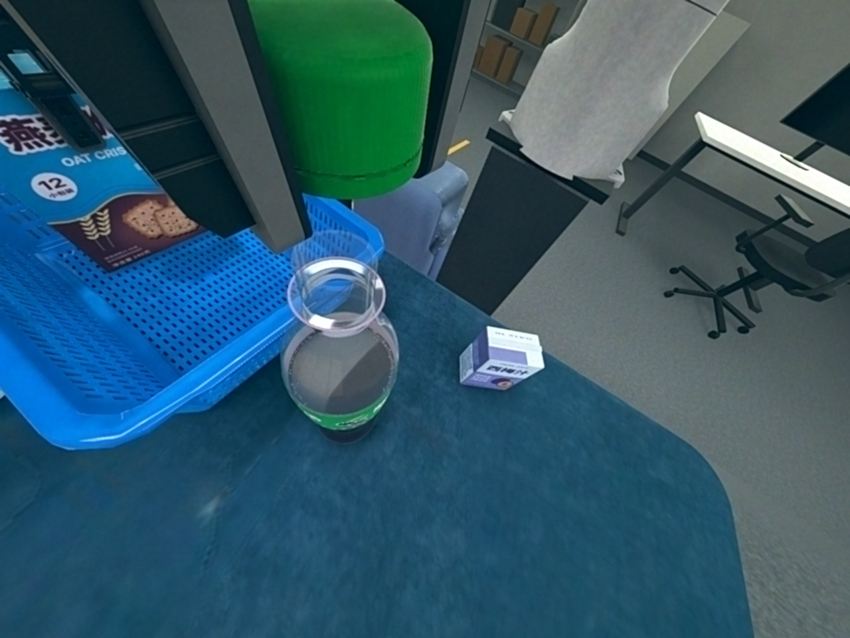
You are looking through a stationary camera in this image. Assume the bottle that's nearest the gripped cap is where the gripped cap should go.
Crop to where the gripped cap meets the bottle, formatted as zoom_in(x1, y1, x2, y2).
zoom_in(170, 0, 610, 440)
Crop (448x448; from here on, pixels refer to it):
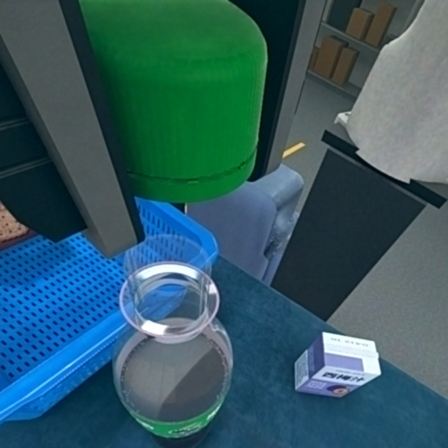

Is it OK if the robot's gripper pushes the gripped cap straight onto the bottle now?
No. Swing the gripped cap's upper end 5 degrees right and 3 degrees away from the camera, pivoting on its leading end. Move the gripped cap 2.3 mm left and 3.3 mm away from the camera. Then slide it straight on.

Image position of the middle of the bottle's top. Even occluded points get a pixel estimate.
(169, 262)

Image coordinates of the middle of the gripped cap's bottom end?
(173, 147)

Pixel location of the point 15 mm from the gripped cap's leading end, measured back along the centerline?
(159, 30)

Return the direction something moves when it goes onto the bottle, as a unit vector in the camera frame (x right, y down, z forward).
[-0.24, 0.51, 0.83]

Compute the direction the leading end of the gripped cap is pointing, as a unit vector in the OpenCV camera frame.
[-0.17, 0.45, 0.88]

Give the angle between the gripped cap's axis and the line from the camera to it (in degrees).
60 degrees

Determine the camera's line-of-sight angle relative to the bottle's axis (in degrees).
44 degrees

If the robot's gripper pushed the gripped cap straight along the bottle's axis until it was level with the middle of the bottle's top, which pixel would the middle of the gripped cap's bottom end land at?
(178, 271)

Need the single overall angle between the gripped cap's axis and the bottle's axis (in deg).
6 degrees
